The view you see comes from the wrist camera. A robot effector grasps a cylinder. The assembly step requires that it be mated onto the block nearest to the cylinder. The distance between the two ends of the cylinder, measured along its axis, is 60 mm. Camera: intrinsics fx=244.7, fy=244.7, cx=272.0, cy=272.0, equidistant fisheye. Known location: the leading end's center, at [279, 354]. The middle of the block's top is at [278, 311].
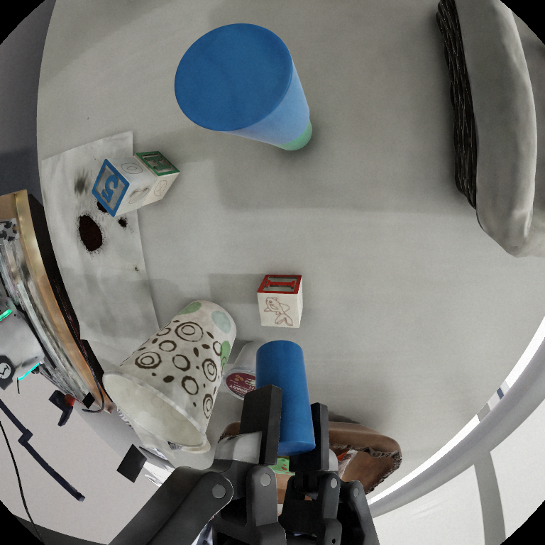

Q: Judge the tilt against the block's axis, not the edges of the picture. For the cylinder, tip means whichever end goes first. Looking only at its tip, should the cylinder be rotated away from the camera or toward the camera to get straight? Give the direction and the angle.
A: Away from the camera, 5°

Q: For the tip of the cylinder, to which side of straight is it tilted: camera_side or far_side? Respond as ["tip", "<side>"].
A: ["tip", "camera_side"]

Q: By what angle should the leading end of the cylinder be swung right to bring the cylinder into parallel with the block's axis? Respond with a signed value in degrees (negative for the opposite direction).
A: 14

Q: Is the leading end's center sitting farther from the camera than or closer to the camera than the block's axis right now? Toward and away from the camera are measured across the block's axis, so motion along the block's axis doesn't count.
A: farther

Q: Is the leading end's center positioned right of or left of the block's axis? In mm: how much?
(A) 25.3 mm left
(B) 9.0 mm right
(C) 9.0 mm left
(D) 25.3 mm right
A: B

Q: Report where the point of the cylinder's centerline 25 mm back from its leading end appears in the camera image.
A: [281, 389]

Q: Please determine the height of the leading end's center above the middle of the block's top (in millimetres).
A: 38.8

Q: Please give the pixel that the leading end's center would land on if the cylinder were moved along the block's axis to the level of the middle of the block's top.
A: [289, 317]
